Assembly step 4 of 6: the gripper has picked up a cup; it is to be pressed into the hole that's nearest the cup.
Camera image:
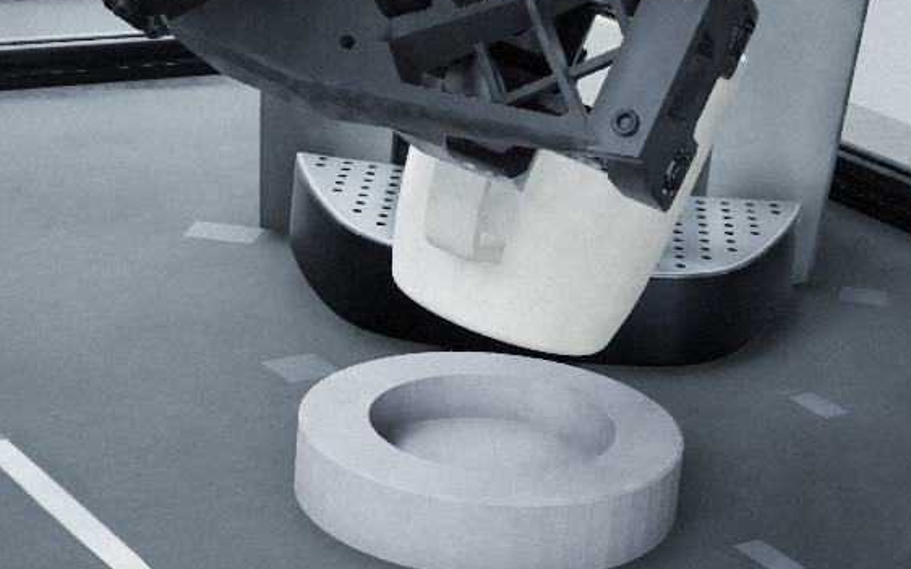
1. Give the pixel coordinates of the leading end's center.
(497, 314)
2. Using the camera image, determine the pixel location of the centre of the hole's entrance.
(492, 421)
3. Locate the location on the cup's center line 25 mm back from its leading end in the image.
(527, 227)
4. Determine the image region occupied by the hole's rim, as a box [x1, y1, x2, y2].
[368, 374, 615, 473]
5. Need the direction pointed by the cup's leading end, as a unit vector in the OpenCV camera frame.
[-0.33, 0.92, 0.19]
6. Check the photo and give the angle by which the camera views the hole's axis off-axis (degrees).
67
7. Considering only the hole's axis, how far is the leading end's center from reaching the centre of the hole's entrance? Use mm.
39.4 mm
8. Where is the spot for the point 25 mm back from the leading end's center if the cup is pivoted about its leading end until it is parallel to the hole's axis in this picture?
(505, 225)
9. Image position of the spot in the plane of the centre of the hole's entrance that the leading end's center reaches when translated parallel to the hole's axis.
(484, 448)
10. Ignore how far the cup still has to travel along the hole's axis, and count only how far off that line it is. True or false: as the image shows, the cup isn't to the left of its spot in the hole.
False
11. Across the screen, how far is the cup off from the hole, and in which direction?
1.4 mm to the left
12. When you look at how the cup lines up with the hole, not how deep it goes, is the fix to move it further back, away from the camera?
Yes
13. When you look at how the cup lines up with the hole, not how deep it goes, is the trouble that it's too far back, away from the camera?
No
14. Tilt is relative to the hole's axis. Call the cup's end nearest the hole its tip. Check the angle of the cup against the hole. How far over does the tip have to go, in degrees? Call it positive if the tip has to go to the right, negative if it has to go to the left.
+14°
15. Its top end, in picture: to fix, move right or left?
left
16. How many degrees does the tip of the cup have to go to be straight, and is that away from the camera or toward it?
7°, away from the camera
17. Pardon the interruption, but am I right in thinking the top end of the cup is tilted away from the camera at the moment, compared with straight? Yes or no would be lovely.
Yes
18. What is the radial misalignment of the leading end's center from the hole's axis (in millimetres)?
19.8
